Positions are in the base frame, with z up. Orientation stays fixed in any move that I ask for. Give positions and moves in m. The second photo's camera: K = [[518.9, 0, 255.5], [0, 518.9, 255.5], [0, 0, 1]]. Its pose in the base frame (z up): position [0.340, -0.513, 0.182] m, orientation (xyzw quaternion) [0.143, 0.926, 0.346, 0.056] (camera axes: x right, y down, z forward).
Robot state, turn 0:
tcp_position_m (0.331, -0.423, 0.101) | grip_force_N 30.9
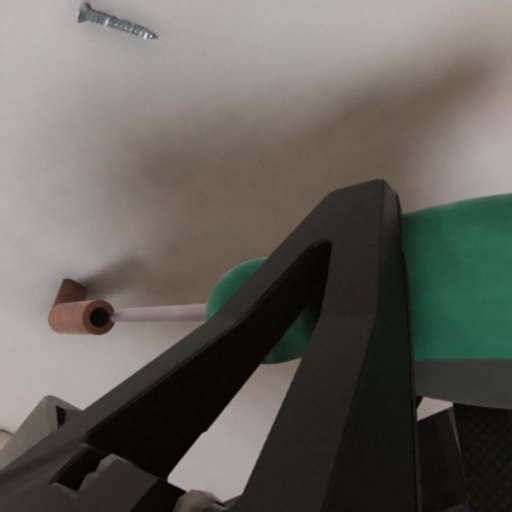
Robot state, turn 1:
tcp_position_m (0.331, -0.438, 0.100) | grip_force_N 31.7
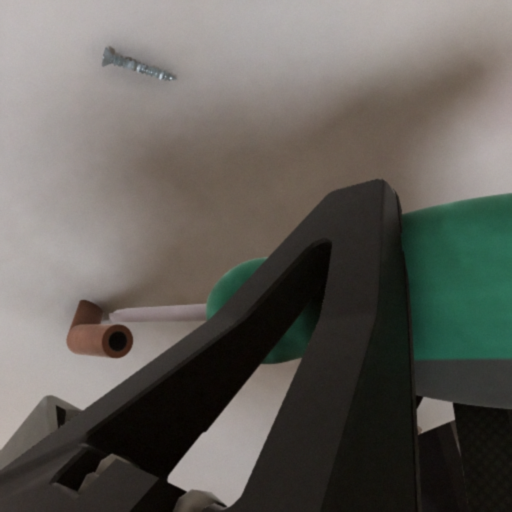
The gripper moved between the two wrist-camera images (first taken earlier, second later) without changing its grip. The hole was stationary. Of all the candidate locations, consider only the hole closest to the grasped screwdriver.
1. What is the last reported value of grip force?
31.7 N
